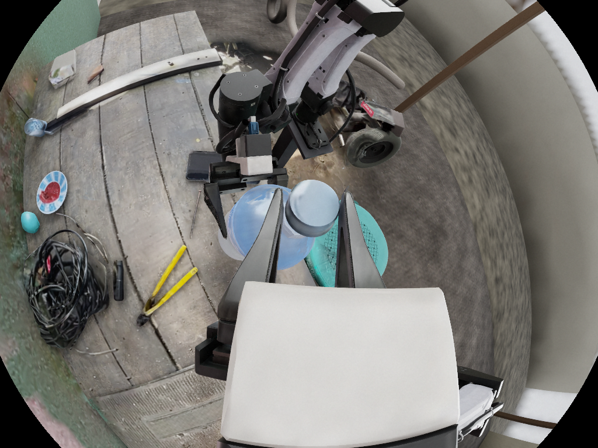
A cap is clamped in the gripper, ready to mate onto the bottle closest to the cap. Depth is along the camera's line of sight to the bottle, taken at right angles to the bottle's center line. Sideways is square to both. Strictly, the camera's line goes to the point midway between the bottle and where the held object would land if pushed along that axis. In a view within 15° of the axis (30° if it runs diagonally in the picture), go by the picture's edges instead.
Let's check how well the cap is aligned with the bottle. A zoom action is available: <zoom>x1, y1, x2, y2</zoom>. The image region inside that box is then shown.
<zoom>250, 160, 350, 260</zoom>
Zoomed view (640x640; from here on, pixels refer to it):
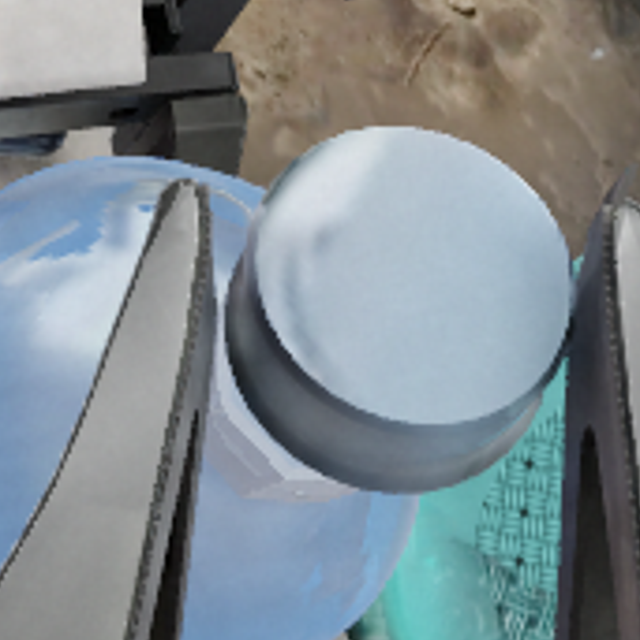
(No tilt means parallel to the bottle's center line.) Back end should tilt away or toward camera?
away
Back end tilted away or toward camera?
toward
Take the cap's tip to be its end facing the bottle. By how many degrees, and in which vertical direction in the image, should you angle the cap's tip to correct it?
9.8° up
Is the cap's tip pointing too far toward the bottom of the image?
Yes
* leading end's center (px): (387, 337)
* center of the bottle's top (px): (336, 364)
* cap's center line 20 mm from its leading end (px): (428, 269)
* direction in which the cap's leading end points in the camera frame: [-0.14, 0.26, 0.96]
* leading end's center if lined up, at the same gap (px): (384, 337)
